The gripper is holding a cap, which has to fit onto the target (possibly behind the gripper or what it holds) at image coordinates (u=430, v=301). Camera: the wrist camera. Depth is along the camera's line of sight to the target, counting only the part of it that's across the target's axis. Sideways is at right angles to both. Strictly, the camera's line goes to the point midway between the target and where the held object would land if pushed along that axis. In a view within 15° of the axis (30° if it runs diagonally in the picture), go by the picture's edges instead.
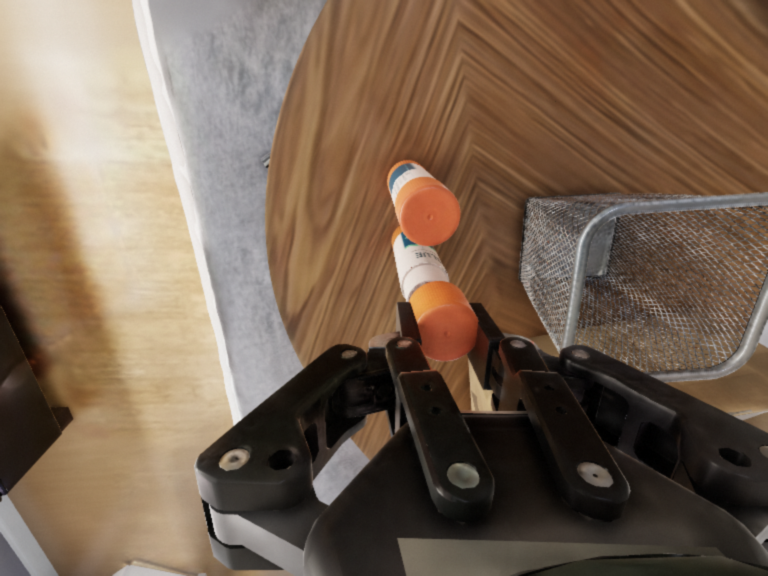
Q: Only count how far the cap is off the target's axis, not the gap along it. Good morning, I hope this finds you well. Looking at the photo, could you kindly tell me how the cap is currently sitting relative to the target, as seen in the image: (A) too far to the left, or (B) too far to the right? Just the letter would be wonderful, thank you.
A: B

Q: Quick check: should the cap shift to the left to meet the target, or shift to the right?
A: It should shift to the left.

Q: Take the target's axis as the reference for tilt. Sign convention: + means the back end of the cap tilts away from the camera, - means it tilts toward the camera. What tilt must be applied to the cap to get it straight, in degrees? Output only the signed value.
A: +3.2

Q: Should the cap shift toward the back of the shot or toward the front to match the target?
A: Toward the back

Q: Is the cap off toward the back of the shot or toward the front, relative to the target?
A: Toward the front
